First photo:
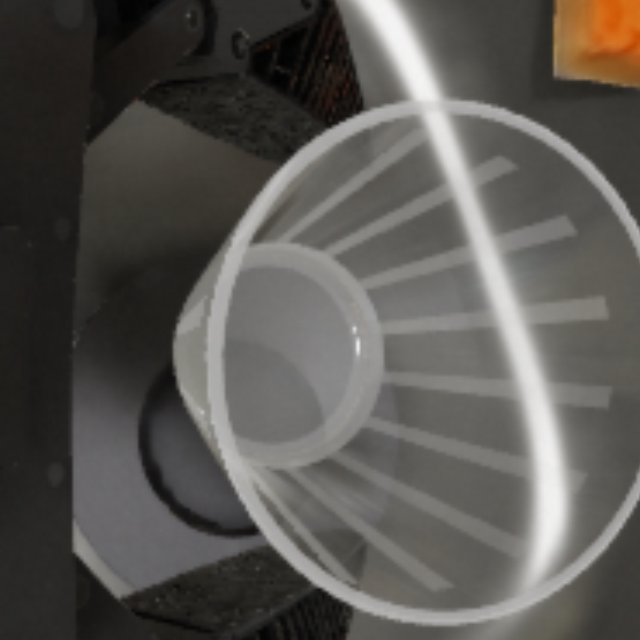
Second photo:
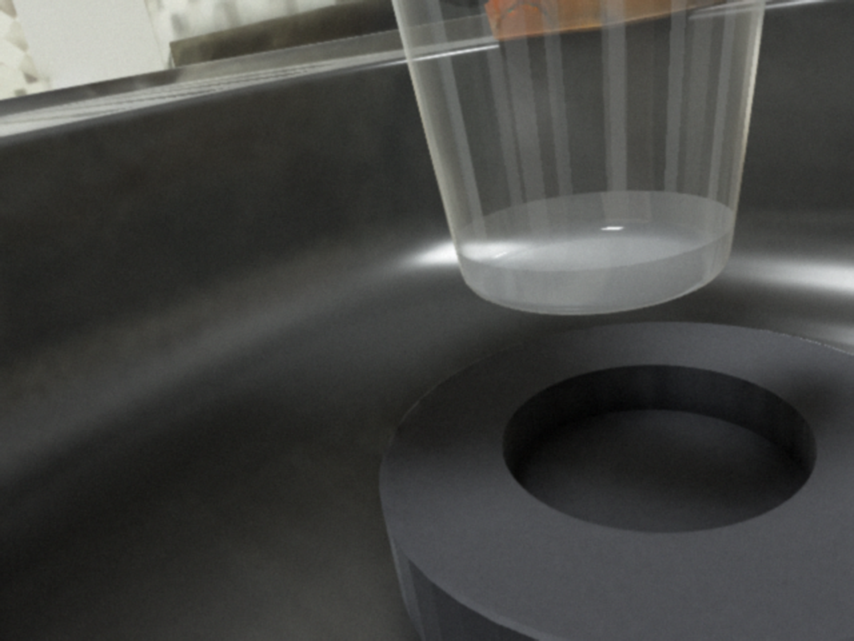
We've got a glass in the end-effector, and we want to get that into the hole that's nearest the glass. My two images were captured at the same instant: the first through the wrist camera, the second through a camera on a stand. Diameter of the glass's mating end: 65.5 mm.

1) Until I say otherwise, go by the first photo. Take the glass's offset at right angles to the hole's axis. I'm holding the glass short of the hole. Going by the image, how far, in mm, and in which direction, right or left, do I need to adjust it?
6.0 mm, left

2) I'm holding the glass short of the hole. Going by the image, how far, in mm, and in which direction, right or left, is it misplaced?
6.0 mm, right

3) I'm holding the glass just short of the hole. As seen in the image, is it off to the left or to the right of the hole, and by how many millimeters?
To the right, 6.0 mm

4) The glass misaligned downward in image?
No

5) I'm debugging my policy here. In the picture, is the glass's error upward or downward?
Upward
